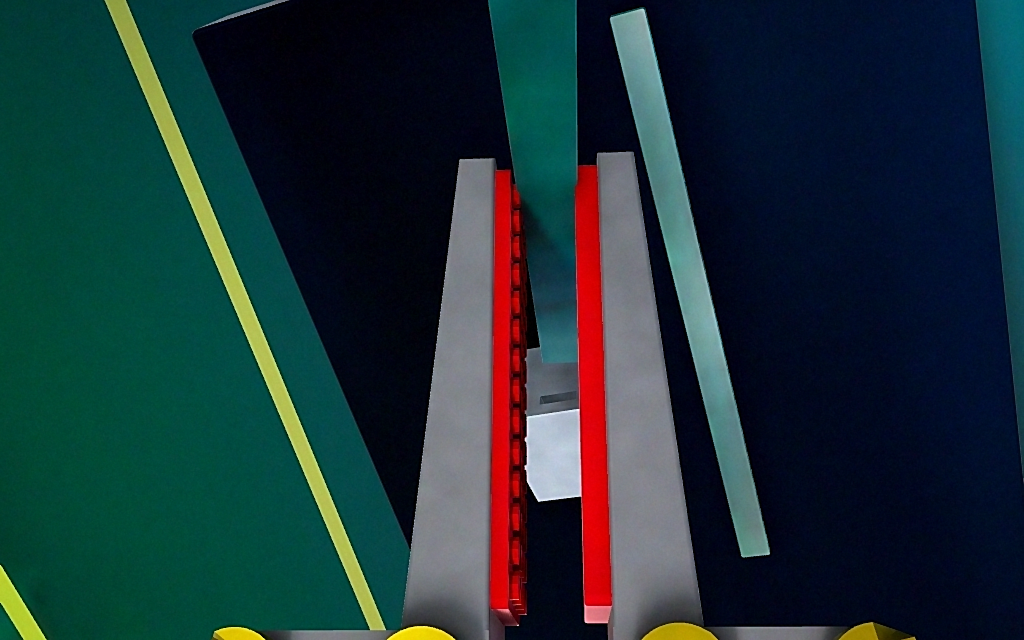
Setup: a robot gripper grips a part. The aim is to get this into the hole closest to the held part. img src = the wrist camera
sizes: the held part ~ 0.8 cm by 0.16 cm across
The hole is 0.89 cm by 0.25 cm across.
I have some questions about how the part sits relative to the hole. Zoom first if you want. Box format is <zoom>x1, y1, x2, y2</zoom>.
<zoom>460, 270, 660, 470</zoom>
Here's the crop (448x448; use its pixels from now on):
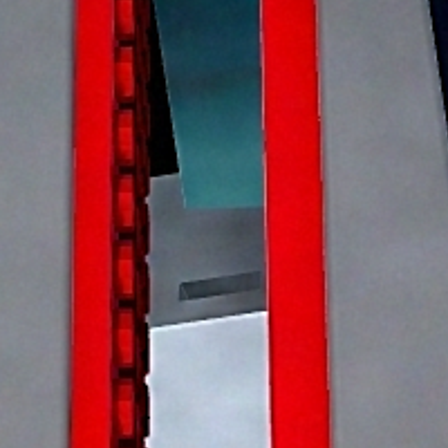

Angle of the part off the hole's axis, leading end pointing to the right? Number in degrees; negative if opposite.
-4

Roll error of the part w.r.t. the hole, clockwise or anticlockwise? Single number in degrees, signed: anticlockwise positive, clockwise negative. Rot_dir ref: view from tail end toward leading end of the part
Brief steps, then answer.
Across its leading end, its midline runs from (184, 201) to (265, 199)
Matched to the hole, that would run from (184, 201) to (265, 199)
So it's rolled about 0°
Answer: 0

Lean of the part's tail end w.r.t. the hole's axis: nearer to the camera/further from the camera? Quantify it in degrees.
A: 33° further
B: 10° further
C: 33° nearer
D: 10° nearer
C

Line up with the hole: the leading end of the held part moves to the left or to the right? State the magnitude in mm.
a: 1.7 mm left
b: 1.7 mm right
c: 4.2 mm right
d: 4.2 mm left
d

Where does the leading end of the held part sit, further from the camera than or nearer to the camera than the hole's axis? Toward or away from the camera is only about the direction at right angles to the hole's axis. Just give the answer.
Nearer

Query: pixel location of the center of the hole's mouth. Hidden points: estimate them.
(219, 286)

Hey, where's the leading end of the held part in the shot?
(225, 200)

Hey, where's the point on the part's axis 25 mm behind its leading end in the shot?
(219, 131)

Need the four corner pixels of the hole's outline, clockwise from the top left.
(179, 283), (261, 270), (260, 289), (177, 301)

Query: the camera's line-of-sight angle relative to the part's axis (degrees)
14

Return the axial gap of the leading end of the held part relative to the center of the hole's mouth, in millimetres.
12.7

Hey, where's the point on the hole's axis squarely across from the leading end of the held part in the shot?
(181, 206)

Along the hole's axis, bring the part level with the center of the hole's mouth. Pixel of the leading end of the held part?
(261, 280)

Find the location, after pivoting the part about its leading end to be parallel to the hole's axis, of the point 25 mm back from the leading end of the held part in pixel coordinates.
(143, 22)
